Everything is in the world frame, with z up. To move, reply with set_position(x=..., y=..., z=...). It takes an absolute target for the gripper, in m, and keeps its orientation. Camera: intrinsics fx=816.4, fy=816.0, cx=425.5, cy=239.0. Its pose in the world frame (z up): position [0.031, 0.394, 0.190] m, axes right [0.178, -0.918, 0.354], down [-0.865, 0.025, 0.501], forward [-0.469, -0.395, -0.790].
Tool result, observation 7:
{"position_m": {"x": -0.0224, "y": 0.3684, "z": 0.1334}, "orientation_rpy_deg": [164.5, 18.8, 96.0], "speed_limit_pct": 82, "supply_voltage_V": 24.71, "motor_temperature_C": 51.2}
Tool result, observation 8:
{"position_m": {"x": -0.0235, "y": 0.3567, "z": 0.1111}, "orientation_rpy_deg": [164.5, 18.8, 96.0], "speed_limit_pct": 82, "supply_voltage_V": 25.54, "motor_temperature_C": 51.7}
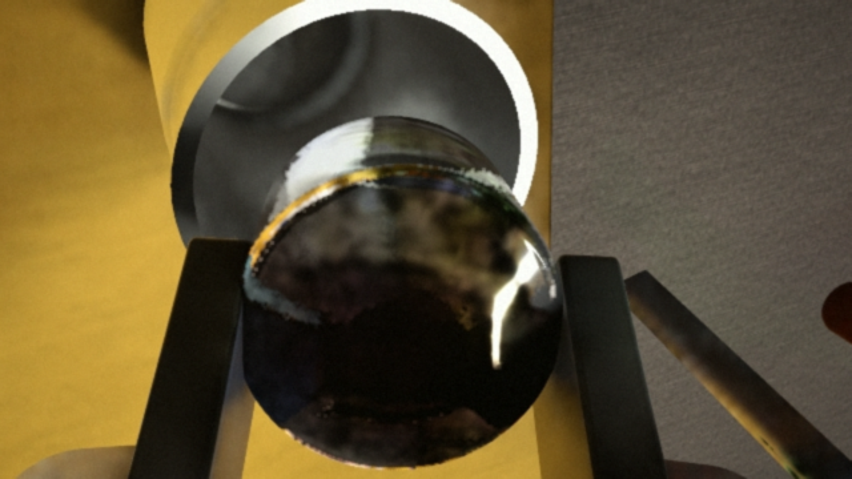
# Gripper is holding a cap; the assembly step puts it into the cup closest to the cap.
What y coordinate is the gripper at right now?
0.3567
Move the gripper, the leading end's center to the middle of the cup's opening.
set_position(x=-0.0185, y=0.3574, z=0.0993)
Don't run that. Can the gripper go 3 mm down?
set_position(x=-0.0235, y=0.3567, z=0.1081)
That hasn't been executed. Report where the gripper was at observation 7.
{"x": -0.0224, "y": 0.3684, "z": 0.1334}
